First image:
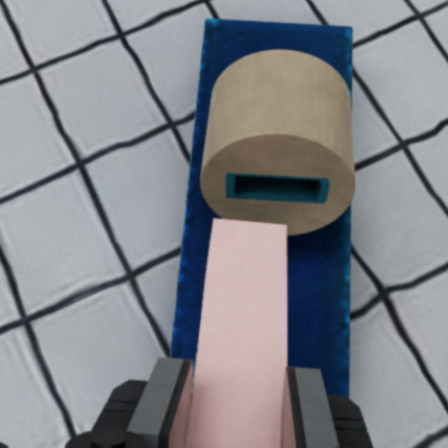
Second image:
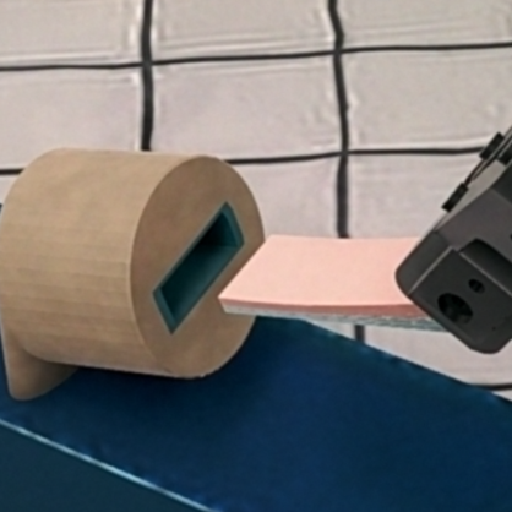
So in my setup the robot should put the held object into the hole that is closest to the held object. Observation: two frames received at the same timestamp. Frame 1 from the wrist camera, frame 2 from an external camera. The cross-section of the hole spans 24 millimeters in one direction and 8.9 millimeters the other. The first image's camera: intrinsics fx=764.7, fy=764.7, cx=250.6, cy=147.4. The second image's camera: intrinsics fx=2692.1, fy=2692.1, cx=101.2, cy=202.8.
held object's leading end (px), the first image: (250, 225)
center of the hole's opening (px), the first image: (277, 188)
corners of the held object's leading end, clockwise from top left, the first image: (213, 218), (287, 223), (286, 233), (213, 227)
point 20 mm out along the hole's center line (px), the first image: (274, 246)
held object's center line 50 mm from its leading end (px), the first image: (236, 404)
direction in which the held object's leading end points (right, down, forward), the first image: [0.05, -0.66, 0.75]
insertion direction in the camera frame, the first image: [0.06, -0.71, 0.70]
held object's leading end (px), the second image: (248, 273)
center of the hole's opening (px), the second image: (200, 266)
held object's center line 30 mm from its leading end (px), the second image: (378, 276)
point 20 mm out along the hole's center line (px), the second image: (283, 274)
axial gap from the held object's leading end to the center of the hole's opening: 18.1 mm
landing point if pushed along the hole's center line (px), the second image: (171, 266)
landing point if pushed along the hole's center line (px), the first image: (253, 173)
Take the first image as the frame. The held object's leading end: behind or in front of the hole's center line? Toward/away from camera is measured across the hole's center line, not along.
in front
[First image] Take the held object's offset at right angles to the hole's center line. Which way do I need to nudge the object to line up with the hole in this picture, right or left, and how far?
Right, 6.6 mm
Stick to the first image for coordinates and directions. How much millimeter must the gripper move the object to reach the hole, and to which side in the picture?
6.6 mm to the right
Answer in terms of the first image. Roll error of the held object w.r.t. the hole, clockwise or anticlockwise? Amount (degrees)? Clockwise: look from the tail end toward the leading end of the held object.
clockwise, 1°
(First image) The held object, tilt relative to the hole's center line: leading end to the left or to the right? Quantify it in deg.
0°
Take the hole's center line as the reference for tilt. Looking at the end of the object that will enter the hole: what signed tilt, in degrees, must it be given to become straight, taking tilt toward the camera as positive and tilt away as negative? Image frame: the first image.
4°
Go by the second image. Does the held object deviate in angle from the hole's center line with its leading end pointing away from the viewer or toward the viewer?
away
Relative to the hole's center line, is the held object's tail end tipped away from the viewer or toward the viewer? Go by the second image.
toward
